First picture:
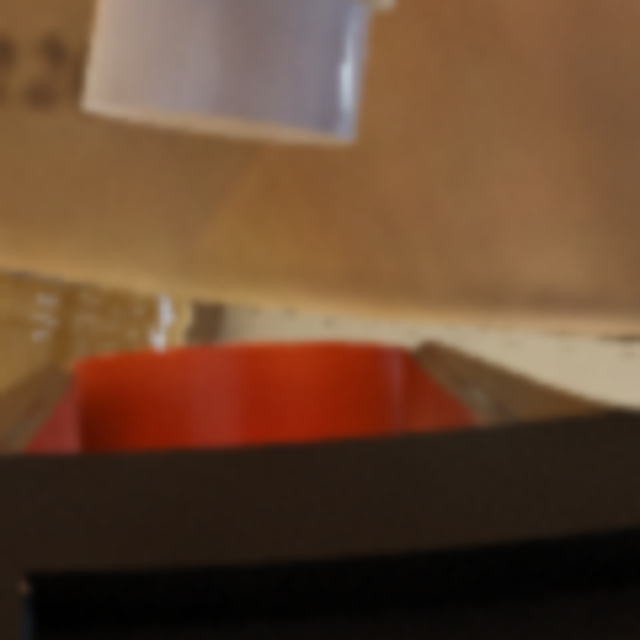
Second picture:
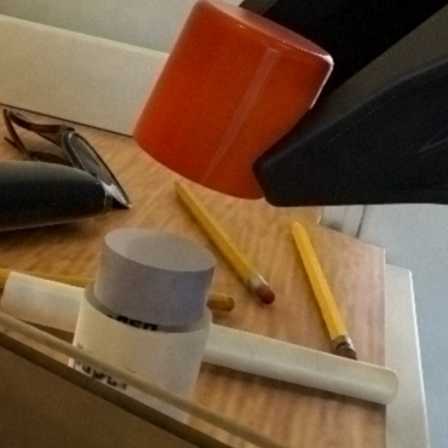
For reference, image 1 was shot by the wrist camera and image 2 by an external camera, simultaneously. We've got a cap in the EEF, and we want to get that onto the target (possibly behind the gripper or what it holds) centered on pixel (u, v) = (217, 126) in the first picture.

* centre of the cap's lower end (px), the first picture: x=239, y=360
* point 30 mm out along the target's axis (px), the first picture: x=162, y=489
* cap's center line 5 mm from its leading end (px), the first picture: x=242, y=422
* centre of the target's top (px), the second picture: x=160, y=248
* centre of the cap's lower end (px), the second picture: x=198, y=163
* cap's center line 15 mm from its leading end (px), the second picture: x=234, y=89
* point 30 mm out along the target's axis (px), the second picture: x=193, y=96
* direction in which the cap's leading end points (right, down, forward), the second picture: [-0.39, 0.86, 0.31]
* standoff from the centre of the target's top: 19 mm
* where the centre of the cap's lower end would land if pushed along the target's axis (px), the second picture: x=177, y=257
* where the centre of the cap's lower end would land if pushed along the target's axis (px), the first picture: x=272, y=132

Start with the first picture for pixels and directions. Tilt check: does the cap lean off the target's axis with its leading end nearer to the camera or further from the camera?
further

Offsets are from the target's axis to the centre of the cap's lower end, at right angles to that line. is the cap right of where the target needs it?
yes

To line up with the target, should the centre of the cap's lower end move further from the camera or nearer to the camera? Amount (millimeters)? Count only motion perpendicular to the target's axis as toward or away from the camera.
1 mm further

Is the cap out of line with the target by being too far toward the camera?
Yes
